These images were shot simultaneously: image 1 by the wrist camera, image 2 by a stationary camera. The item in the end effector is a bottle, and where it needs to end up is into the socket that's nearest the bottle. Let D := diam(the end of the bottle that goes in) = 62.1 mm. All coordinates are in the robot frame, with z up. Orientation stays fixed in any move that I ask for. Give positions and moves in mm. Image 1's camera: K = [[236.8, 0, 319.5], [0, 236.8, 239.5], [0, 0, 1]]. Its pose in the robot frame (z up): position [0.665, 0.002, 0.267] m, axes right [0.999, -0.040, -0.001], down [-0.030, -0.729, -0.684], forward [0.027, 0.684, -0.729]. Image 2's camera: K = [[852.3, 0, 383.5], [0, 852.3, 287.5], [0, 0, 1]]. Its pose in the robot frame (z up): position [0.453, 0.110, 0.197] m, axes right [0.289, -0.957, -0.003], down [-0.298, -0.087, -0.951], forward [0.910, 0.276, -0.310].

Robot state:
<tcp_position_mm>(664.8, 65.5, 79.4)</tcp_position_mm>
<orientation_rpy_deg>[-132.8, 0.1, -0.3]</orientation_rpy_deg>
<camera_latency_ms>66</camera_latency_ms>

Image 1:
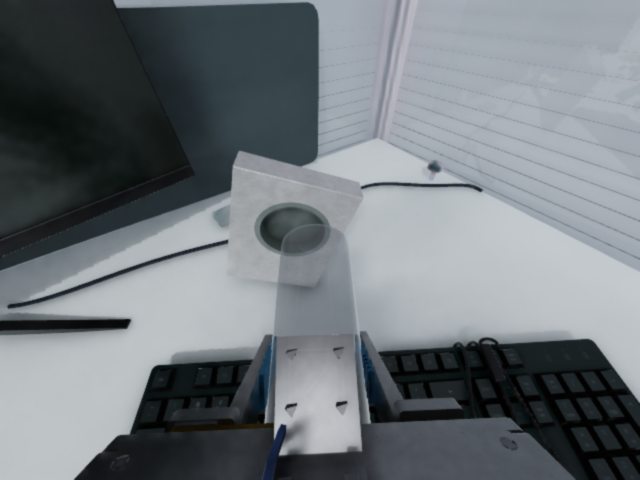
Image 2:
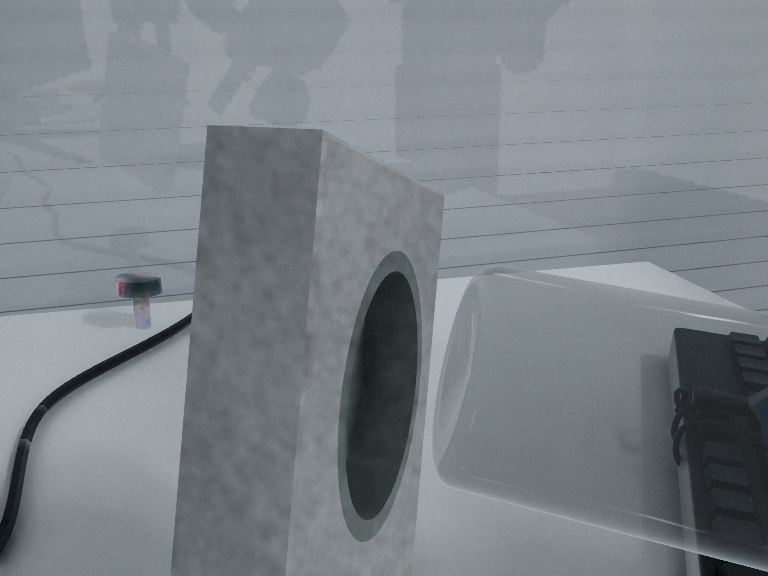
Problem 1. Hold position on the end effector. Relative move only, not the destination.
(0.0, 0.0, 0.0)
